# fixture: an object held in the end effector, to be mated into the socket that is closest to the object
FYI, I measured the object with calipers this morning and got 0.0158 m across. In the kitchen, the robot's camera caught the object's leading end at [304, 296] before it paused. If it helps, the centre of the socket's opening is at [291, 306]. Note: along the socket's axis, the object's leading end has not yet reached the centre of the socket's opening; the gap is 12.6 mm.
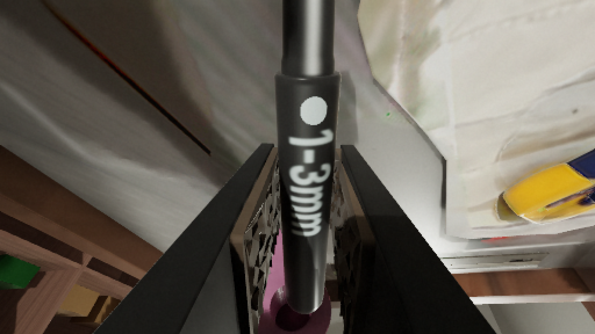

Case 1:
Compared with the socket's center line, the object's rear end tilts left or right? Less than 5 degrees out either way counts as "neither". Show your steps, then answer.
Leading end at [304, 296]
50 mm back along its center line: [305, 201]
If it were straight, that would be at [305, 239]
The difference has a component of 1.3 px right
At about 3.45 px/mm, that's 1.3 / 3.45 = 0.4 mm
Its rear end leans asin(0.4 / 50) = 0° that way
Final answer: neither
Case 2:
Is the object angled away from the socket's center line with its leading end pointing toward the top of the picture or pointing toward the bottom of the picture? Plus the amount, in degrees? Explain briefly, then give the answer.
Leading end at [304, 296]
50 mm back along its center line: [305, 201]
If it were straight, that would be at [305, 239]
The difference has a component of 41.4 px toward the top of the picture
At about 2.99 px/mm, that's 41.4 / 2.99 = 13.8 mm
Its rear end leans asin(13.8 / 50) = 16° that way, so its leading end points toward the bottom of the picture
Final answer: 16 degrees down
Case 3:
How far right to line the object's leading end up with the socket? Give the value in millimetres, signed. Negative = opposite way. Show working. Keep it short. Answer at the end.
Leading end at [304, 296], socket at [291, 306]
Gap along the axis ≈ 12.6 mm
Pushed straight in, it lands at [304, 305]
Its miss has a component of 12.9 px right
Scale that way ≈ 2.21 px/mm
Offset = 12.9 / 2.21 = 5.8 mm
Final answer: -5.8
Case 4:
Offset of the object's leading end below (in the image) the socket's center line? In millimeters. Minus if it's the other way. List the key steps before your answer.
Leading end at [304, 296], socket at [291, 306]
Gap along the axis ≈ 12.6 mm
Pushed straight in, it lands at [304, 305]
Its miss has a component of 0.7 px toward the top of the picture
Scale that way ≈ 2.47 px/mm
Offset = 0.7 / 2.47 = 0.3 mm
Final answer: -0.3
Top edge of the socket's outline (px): [291, 283]
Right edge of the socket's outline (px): [312, 306]
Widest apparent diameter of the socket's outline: 48 px
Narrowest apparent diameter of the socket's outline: 42 px
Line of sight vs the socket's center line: 14 degrees
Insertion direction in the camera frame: [0.01, 0.70, 0.72]
